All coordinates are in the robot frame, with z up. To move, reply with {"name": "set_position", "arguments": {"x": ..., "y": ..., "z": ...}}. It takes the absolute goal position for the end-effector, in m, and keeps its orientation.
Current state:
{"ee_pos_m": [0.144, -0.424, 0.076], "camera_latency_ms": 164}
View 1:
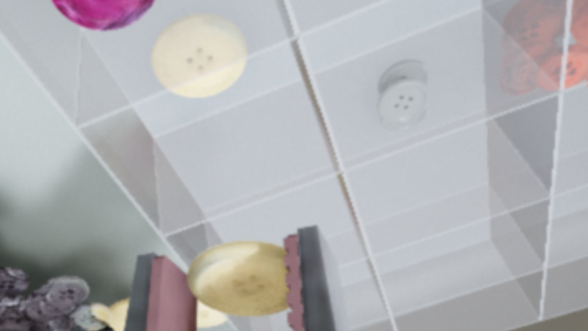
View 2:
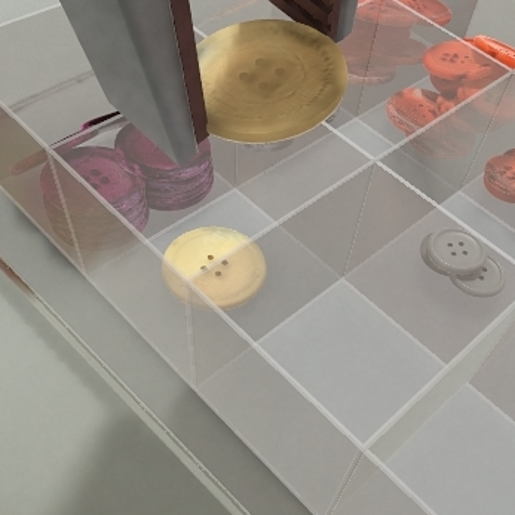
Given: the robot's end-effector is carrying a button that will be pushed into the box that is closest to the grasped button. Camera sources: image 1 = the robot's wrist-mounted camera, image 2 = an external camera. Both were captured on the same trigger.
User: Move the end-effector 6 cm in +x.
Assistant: {"name": "set_position", "arguments": {"x": 0.204, "y": -0.424, "z": 0.076}}
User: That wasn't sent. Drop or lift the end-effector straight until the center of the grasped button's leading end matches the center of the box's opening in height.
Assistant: {"name": "set_position", "arguments": {"x": 0.144, "y": -0.424, "z": 0.048}}
